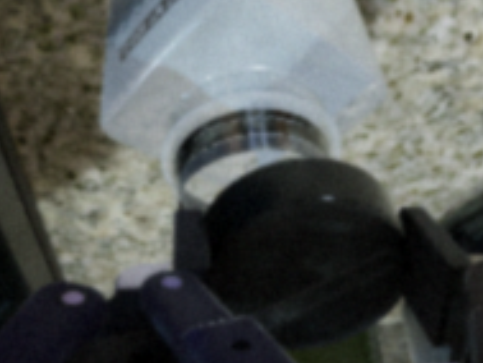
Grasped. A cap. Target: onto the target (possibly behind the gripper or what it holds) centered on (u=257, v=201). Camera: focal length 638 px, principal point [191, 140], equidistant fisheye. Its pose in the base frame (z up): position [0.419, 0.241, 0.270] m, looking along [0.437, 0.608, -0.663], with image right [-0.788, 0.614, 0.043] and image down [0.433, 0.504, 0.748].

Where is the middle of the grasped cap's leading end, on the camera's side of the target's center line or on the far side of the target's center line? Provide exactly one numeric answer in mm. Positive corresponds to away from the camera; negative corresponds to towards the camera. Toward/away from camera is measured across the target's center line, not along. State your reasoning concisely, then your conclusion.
Leading end at [298, 235], target at [257, 201]
Gap along the axis ≈ 15.6 mm
Pushed straight on, it lands at [291, 190]
Its miss has a component of 5.4 px towards the camera
Scale that way ≈ 2.02 px/mm
Offset = 5.4 / 2.02 = 2.7 mm
So: -2.7
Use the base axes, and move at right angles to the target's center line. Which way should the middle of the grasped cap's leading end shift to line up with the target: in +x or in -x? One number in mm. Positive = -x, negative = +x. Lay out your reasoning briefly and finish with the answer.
Move right ≈ -10.1 mm, along [-0.89, 0.45, 0.00]
Move away from the camera ≈ 2.7 mm, along [0.45, 0.89, 0.00]
x: -10.1 × -0.89 + 2.7 × 0.45 = 10.2 mm
So: -10.2
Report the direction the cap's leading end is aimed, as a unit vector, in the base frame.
[0.11, 0.20, -0.97]
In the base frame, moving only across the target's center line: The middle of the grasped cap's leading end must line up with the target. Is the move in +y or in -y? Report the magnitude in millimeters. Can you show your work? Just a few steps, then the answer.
Move right ≈ -10.1 mm, along [-0.89, 0.45, 0.00]
Move away from the camera ≈ 2.7 mm, along [0.45, 0.89, 0.00]
y: -10.1 × 0.45 + 2.7 × 0.89 = -2.1 mm
So: -y, 2.1 mm
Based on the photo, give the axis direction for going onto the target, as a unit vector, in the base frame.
[0.00, 0.00, -1.00]
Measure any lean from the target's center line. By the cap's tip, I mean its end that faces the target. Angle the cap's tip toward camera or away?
toward
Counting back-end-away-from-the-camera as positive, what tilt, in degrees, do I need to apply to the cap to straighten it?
13 degrees
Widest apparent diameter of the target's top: 167 px
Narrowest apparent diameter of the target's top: 98 px
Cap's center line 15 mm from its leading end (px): [306, 276]
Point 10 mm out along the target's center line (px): [261, 229]
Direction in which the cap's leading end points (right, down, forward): [-0.01, -0.58, 0.82]
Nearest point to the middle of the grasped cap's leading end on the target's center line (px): [263, 246]
